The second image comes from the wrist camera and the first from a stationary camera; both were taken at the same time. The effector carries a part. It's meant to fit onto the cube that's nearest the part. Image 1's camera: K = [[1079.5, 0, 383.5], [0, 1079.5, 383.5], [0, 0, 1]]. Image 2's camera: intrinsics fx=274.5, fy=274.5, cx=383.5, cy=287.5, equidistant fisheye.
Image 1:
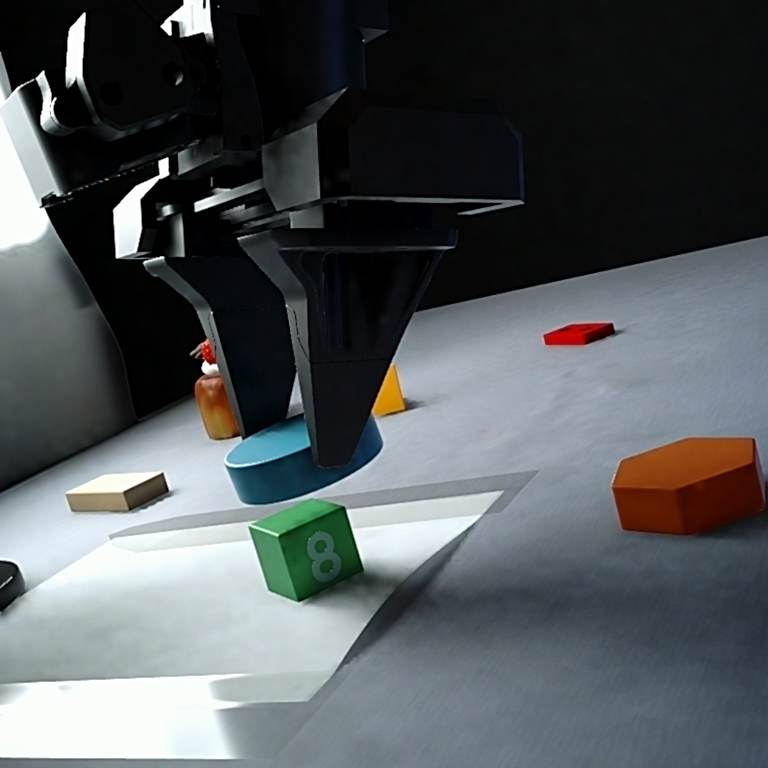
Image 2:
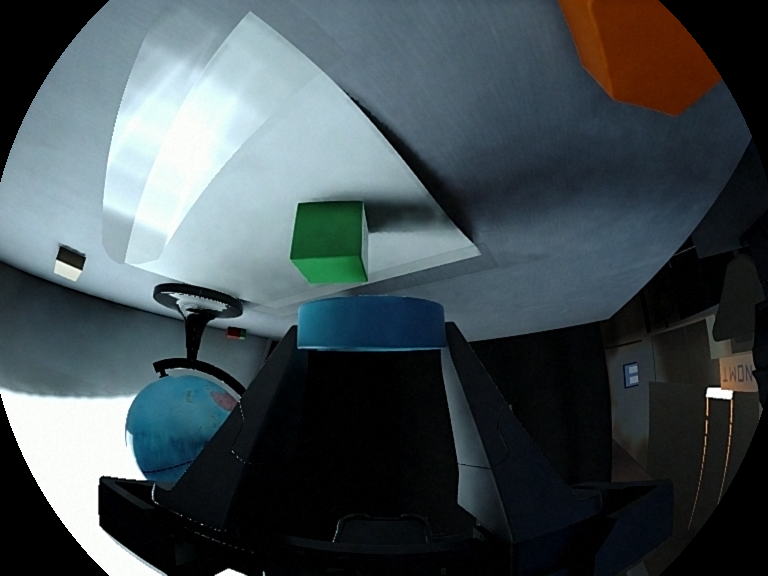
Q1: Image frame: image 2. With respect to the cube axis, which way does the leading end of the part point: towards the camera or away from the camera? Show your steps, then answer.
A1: Leading end at (371, 310)
10 mm back along its center line: (371, 338)
If it were straight, that would be at (371, 337)
The difference has a component of 0.4 px away from the camera
At about 0.46 px/mm, that's 0.4 / 0.46 = 0.9 mm
Its rear end leans asin(0.9 / 10) = 5° that way, so its leading end points towards the camera
Answer: Towards
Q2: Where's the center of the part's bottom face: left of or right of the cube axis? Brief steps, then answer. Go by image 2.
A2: Leading end at (371, 310), cube at (331, 272)
Gap along the axis ≈ 16.6 mm
Pushed straight on, it lands at (371, 267)
Its miss has a component of 39.5 px right
Scale that way ≈ 2.58 px/mm
Offset = 39.5 / 2.58 = 15.3 mm
Answer: Right
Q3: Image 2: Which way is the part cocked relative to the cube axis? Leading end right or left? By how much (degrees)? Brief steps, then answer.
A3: Leading end at (371, 310)
10 mm back along its center line: (371, 338)
If it were straight, that would be at (371, 337)
The difference has a component of 0.3 px right
At about 2.84 px/mm, that's 0.3 / 2.84 = 0.1 mm
Its rear end leans asin(0.1 / 10) = 1° that way, so its leading end points left
Answer: 1° left
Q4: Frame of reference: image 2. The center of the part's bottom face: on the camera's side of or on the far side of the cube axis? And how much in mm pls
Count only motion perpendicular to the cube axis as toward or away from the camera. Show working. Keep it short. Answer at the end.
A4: Image 2: leading end at (371, 310), cube at (331, 272)
Image 1: leading end at (311, 470), cube at (295, 515)
Let g be the gap along the axis, d the offset away from image 2's camera, and s the offset to the right in image 2
s ≈ 15.3 mm
In image 2 it looks 12.7 mm out along the axis: 0.93 g + 0.37 d - 0.03 s = 12.7
In image 1 it looks 9.5 mm across the axis (right is positive): -0.98 d + 0.21 s = 9.5
Solving: g = 16.7 mm, d = -6.4 mm
Answer: 6.4 mm to the camera's side
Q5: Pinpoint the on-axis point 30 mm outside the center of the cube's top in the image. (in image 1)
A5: (270, 434)
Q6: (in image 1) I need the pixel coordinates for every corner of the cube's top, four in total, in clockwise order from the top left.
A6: (245, 525), (312, 496), (346, 505), (277, 536)
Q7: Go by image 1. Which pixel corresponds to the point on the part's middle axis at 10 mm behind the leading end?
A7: (301, 443)
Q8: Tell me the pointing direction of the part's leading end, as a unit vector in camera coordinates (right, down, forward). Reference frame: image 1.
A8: [0.34, 0.92, 0.21]
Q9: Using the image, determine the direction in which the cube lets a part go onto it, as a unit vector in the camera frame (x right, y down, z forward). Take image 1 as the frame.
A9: [0.27, 0.95, 0.18]
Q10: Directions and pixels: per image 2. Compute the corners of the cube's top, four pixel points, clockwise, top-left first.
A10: (287, 259), (361, 256), (368, 283), (308, 284)
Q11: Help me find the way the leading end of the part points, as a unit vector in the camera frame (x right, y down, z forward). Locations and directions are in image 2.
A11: [-0.01, -0.97, 0.24]
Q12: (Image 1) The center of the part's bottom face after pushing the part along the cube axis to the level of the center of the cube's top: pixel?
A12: (325, 516)
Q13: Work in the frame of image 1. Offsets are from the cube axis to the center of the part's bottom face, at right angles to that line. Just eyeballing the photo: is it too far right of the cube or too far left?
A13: It's too far right.
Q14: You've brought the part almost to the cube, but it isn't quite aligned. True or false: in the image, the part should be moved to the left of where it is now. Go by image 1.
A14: True
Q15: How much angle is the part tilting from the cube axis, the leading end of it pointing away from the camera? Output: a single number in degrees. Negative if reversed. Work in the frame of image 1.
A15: 2
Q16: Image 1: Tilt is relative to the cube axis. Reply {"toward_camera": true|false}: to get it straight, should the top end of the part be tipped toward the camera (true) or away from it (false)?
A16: {"toward_camera": false}
